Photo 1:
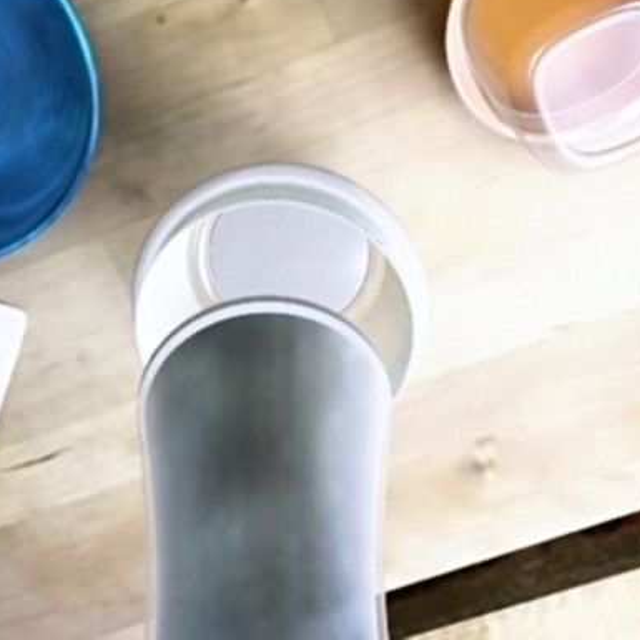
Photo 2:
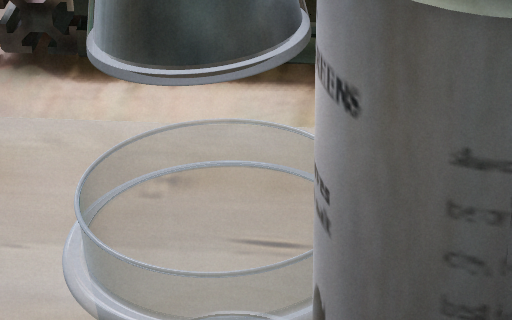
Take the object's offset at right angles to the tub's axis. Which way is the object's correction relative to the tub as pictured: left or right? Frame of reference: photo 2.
Right
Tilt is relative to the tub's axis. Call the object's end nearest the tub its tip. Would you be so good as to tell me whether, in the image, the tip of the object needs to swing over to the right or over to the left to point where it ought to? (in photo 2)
It needs to swing 3° over to the left.
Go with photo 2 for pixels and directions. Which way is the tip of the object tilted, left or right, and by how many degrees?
Right, 3 degrees
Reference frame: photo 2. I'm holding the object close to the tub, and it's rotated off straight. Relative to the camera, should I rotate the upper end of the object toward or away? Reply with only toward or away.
toward
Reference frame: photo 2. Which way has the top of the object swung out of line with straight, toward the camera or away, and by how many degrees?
Away from the camera, 5°
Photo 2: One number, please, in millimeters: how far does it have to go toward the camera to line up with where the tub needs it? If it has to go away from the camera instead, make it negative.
-3.2 mm
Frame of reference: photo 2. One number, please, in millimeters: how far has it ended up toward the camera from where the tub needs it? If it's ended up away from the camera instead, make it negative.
+3.2 mm
